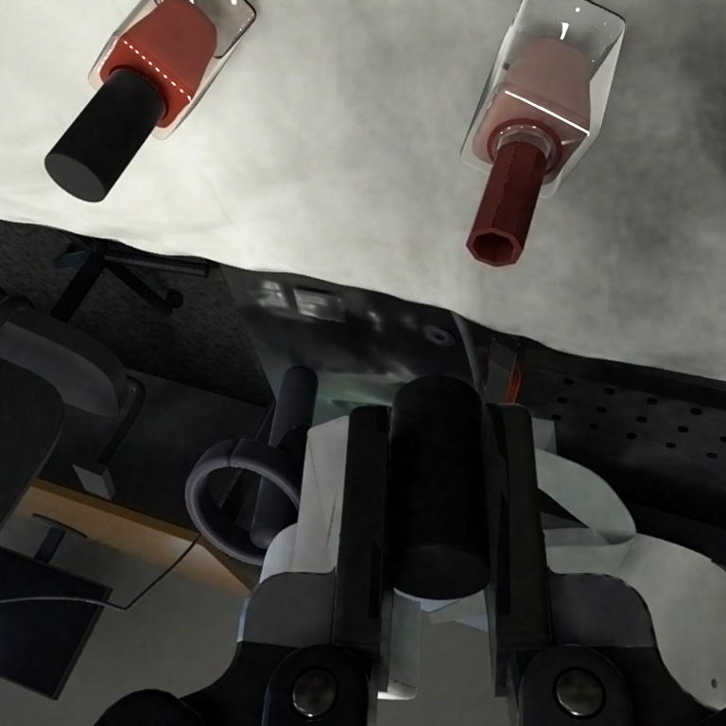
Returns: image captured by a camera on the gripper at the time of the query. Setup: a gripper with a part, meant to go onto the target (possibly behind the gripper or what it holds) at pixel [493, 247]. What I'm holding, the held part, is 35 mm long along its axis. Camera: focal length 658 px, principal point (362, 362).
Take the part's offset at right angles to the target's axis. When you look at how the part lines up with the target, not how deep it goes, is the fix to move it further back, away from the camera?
Yes
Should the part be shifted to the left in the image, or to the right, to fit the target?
It should be shifted to the right.
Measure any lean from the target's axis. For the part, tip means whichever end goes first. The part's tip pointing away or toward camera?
away
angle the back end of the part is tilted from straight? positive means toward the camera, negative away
+18°
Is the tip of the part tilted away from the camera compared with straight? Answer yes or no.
yes
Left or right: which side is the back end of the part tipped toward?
Right
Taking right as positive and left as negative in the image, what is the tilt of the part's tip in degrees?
-13°
